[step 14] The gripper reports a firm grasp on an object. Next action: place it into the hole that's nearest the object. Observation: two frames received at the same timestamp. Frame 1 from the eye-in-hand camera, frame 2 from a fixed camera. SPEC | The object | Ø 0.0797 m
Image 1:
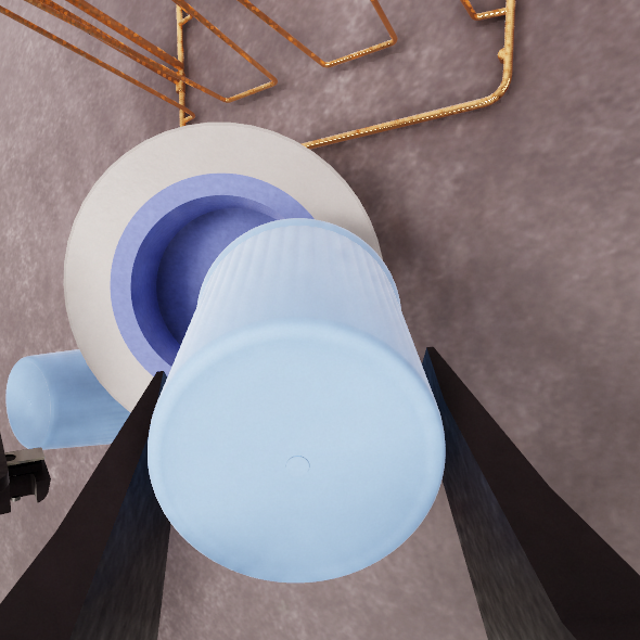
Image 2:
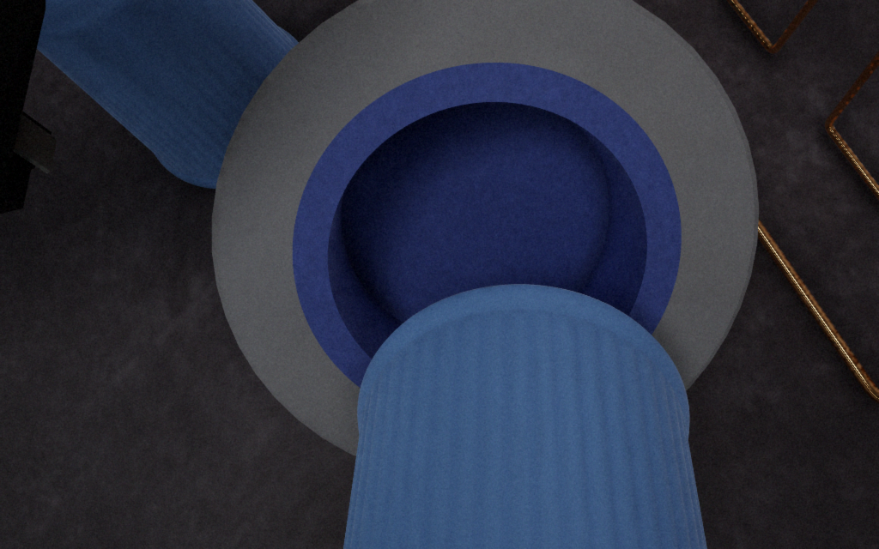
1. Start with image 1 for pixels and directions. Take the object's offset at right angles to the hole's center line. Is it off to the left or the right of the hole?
right
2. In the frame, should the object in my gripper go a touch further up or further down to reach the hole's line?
up
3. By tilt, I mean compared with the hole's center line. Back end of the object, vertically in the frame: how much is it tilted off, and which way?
9°, down
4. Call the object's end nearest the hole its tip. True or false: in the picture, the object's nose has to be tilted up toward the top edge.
False
